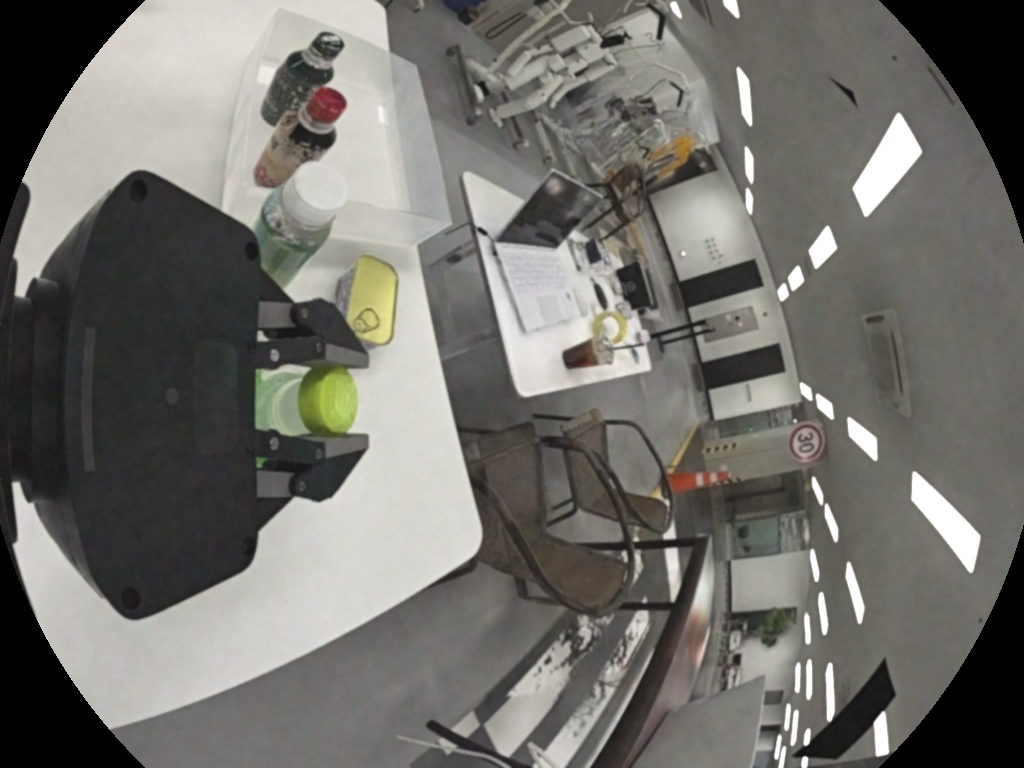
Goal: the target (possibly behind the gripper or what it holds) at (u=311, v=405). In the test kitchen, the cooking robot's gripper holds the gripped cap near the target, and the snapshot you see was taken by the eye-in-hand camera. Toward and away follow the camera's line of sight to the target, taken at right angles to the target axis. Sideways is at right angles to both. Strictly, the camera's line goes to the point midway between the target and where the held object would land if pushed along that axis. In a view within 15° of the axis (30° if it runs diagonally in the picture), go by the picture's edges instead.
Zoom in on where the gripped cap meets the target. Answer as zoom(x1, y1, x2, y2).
zoom(240, 340, 360, 460)
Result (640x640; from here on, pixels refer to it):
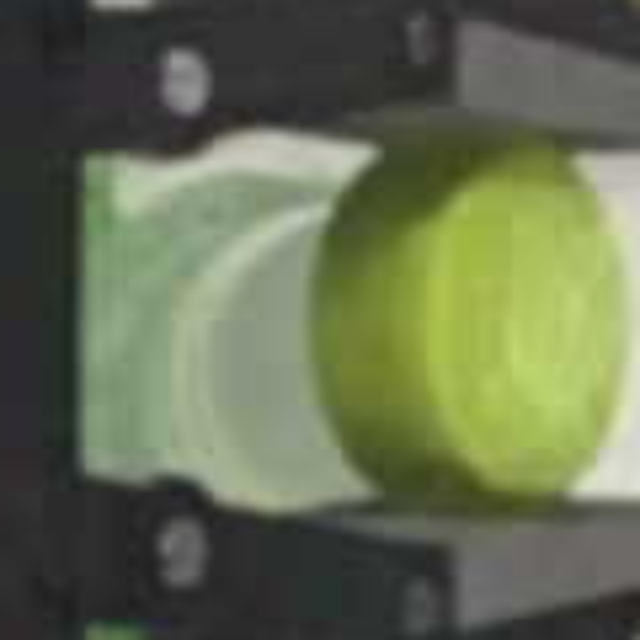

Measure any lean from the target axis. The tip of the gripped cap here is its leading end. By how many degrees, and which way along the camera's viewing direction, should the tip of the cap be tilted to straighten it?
23° away from the camera

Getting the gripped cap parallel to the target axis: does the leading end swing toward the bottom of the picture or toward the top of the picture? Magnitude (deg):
Down, 18°

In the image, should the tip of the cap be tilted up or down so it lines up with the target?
down

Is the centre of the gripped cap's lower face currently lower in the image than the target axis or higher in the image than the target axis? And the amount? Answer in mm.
Higher, 0.4 mm
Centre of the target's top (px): [381, 351]
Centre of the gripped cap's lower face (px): [428, 324]
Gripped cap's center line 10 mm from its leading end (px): [523, 323]
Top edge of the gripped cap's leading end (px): [398, 138]
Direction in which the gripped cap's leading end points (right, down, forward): [-0.99, 0.03, 0.15]
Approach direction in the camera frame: [-0.79, 0.21, 0.57]
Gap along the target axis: 11.8 mm
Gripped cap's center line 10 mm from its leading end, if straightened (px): [477, 301]
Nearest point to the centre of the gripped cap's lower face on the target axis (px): [432, 327]
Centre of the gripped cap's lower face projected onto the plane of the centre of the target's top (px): [377, 348]
